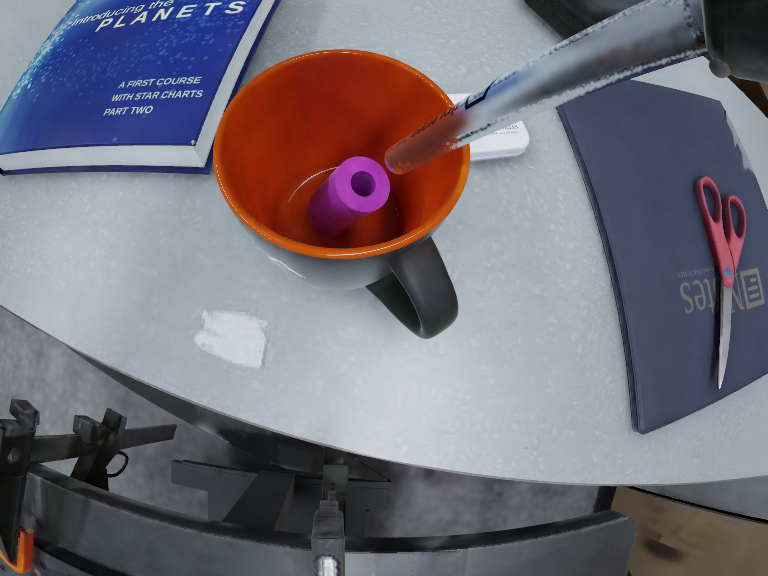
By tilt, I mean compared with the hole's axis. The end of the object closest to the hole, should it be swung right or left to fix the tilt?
It should be swung left.

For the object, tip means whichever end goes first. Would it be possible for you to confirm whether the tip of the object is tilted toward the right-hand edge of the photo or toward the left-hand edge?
It is tilted toward the right-hand edge.

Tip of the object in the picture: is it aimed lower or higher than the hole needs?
higher

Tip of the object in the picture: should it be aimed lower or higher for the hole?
lower
